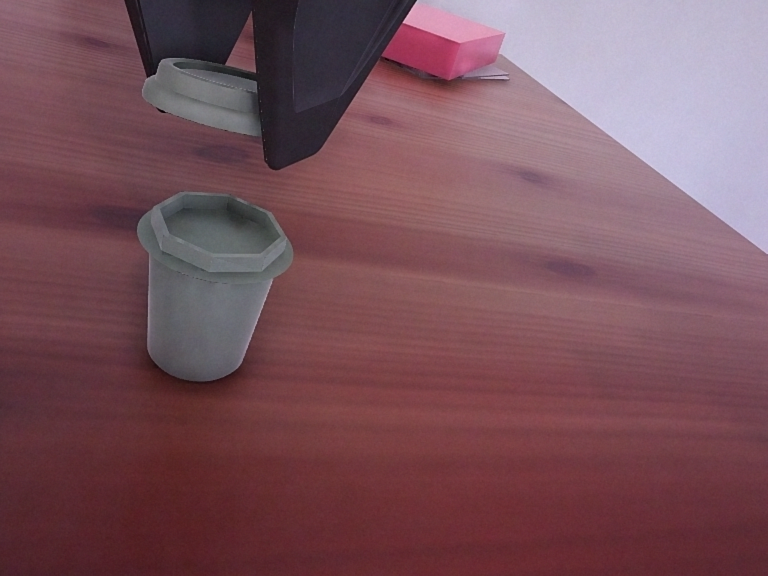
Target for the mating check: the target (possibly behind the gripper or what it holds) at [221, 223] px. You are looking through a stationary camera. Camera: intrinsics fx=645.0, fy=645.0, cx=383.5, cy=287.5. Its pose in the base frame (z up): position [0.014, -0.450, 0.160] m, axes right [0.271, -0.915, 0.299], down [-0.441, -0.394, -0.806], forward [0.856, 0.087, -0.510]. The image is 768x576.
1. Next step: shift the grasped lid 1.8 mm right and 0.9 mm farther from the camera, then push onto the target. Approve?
Not yet. Swing the grasped lid's top 9 degrees closer to the camera, pivoting on its bottom. Then make that move, and push it straight on.
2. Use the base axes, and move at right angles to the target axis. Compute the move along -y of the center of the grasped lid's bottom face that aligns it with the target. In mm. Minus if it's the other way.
1.3
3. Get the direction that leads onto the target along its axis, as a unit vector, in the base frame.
[0.00, 0.00, -1.00]
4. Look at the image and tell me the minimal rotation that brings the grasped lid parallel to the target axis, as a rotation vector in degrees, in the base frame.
[5, -8, 0]
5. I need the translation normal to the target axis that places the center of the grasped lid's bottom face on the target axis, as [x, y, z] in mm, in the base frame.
[1.5, -1.3, 0.0]
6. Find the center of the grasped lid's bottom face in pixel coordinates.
x=234, y=113
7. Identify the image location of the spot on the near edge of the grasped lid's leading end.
x=229, y=131
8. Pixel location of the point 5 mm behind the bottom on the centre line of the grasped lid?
x=238, y=89
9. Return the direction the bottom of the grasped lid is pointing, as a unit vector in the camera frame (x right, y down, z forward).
[-0.25, 0.89, 0.38]
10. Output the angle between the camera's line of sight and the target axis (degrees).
61 degrees
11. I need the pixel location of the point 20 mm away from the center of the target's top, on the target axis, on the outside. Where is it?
x=237, y=142
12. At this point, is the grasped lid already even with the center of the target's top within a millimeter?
No
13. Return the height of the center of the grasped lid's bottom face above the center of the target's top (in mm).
26.4 mm
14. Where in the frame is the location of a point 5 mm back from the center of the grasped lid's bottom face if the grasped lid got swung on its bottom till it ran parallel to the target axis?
x=238, y=90
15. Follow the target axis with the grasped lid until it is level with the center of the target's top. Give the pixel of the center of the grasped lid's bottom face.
x=213, y=223
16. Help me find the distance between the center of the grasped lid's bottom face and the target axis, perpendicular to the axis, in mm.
2.0 mm
